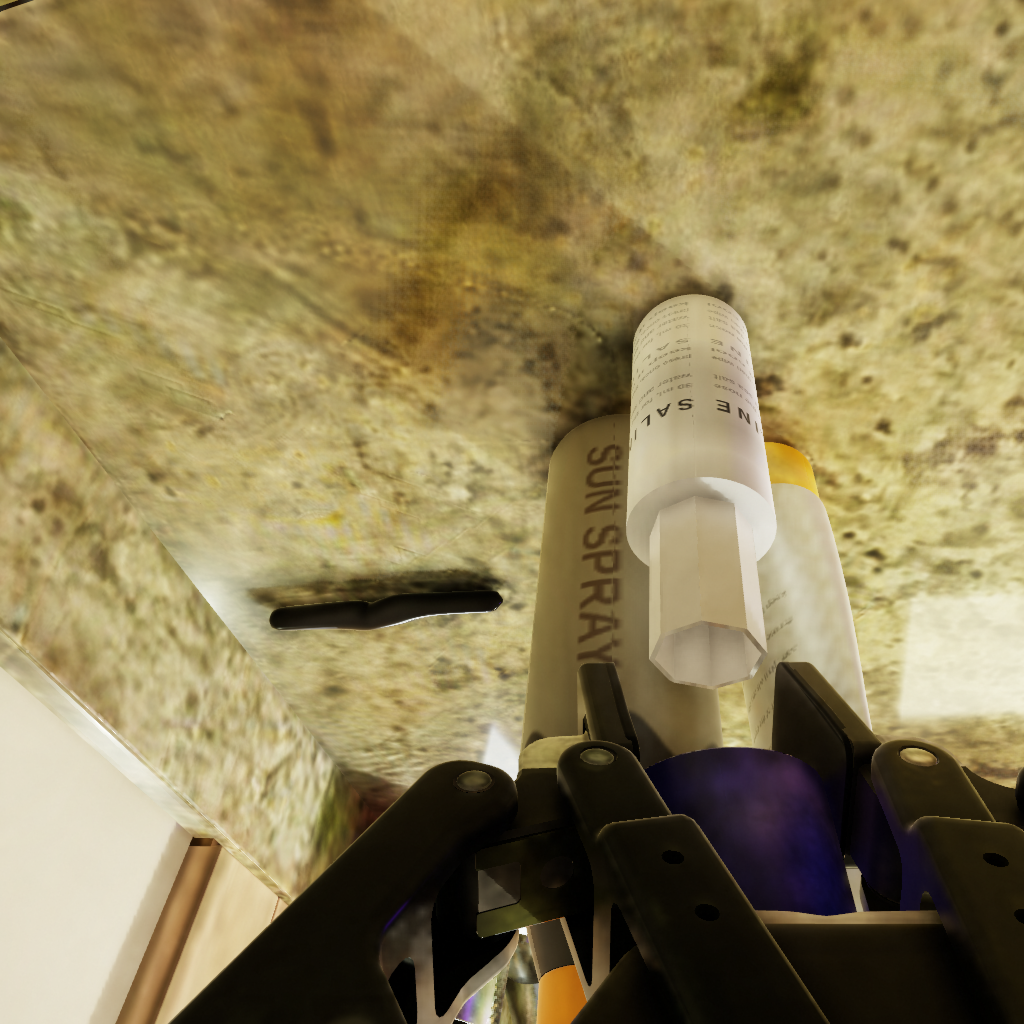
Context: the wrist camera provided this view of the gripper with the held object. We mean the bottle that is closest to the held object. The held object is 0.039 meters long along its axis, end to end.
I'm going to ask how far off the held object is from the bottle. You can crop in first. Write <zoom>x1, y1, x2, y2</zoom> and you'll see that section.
<zoom>510, 540, 880, 910</zoom>
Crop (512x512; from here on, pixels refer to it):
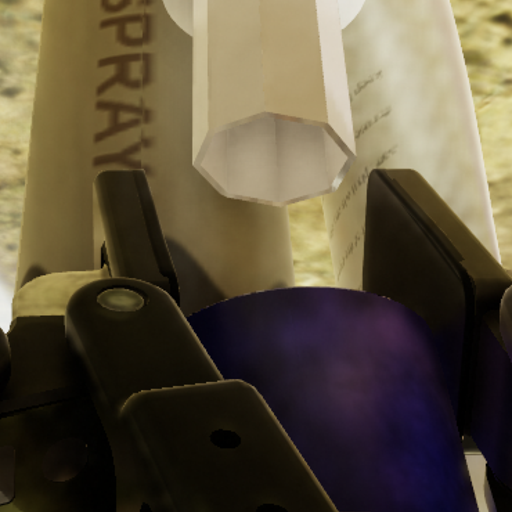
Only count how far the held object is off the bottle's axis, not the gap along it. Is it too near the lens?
Yes
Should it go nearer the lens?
No
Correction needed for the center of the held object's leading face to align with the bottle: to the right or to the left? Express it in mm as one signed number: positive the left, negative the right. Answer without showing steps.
0.9
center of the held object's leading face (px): [290, 356]
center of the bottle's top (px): [272, 161]
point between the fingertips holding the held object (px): [251, 226]
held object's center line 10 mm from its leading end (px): [304, 433]
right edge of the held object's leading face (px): [433, 344]
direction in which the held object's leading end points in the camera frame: [0.02, -0.69, 0.73]
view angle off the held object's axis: 64 degrees
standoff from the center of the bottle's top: 31.4 mm
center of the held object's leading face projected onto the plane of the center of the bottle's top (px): [278, 155]
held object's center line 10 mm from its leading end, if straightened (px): [295, 433]
